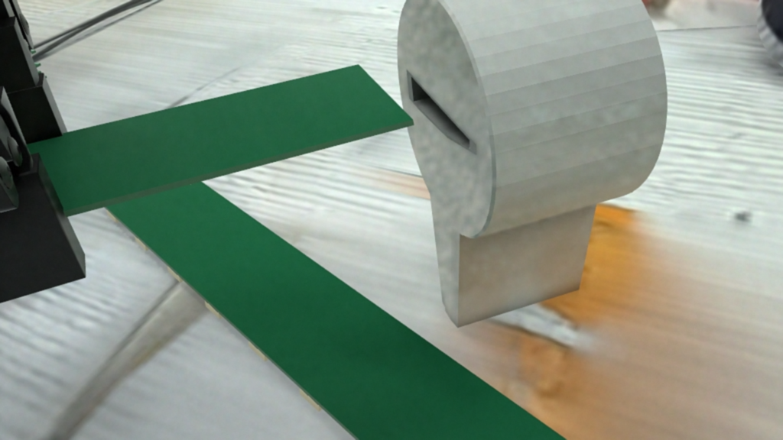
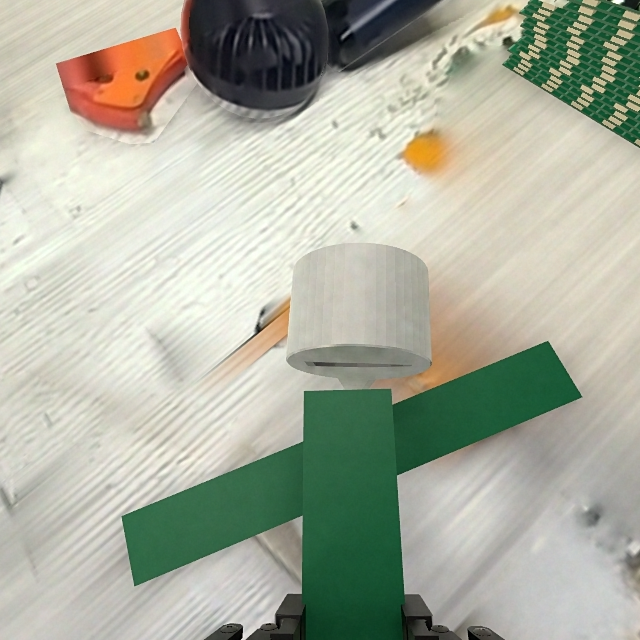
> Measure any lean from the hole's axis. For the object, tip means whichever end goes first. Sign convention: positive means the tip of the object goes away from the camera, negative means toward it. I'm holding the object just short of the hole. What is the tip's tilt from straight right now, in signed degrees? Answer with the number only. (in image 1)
3
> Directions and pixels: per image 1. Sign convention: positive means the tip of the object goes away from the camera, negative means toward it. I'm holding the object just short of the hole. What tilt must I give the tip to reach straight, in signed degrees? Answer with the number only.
-3
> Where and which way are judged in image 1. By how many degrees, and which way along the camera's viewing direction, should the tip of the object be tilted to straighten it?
3° toward the camera
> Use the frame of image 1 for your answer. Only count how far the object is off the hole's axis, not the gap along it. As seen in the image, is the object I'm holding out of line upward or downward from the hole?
upward
